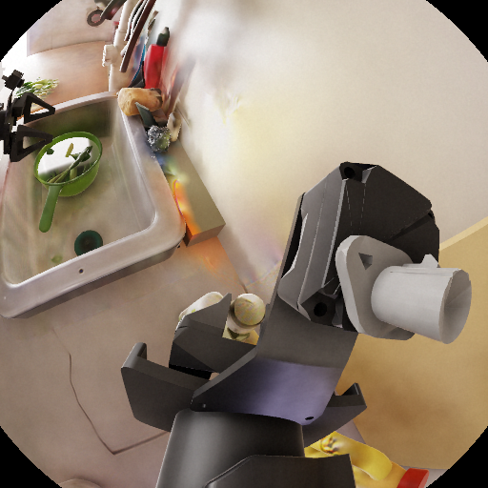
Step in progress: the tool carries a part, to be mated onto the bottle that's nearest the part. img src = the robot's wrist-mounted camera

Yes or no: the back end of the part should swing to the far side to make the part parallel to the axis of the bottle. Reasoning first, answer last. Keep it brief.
Leading end at (241, 316)
20 mm back along its center line: (247, 311)
If it were straight, that would be at (252, 313)
The difference has a component of 4.3 px to the near side
At about 1.18 px/mm, that's 4.3 / 1.18 = 3.6 mm
Its back end leans asin(3.6 / 20) = 10° that way, so its leading end points to the far side
Answer: Yes
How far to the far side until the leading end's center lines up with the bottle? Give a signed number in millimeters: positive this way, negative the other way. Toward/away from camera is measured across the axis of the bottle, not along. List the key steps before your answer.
Leading end at (241, 316), bottle at (239, 328)
Gap along the axis ≈ 16.5 mm
Pushed straight on, it lands at (234, 318)
Its miss has a component of 3.2 px to the near side
Scale that way ≈ 1.01 px/mm
Offset = 3.2 / 1.01 = 3.2 mm
Answer: 3.2
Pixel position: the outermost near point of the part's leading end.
(224, 319)
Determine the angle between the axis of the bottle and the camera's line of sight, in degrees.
24
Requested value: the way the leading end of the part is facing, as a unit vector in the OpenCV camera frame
[-0.23, 0.50, 0.83]
